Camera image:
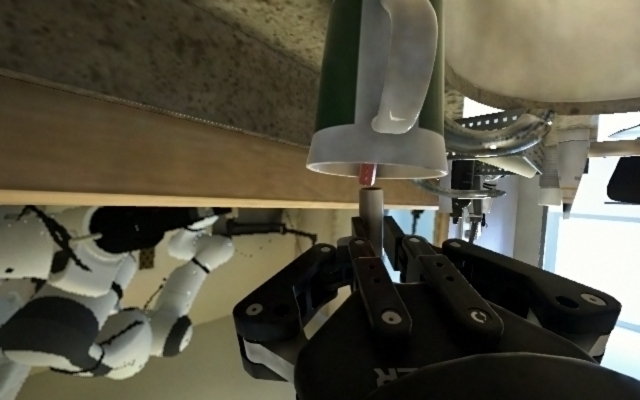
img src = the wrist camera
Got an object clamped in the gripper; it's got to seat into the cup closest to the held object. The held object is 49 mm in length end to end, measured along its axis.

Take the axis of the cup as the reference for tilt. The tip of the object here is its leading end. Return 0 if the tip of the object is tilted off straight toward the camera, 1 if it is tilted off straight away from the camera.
0
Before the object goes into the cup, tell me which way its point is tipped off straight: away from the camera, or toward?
Toward
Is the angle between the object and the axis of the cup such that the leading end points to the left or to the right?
left
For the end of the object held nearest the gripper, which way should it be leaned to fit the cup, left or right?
left
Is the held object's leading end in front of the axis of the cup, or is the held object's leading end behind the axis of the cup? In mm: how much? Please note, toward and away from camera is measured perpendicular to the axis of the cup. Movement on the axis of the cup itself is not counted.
Hard to tell from this view: probably between 23 mm in front and 4 mm behind. A closer look or another angle would help.
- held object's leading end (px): [371, 188]
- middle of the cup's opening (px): [372, 172]
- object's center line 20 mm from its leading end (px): [371, 216]
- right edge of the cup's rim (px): [440, 175]
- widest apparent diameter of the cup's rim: 133 px
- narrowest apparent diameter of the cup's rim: 14 px
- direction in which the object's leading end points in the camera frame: [-0.05, -0.98, -0.17]
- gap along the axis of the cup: 11 mm
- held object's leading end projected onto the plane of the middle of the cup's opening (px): [372, 172]
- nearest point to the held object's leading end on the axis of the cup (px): [371, 188]
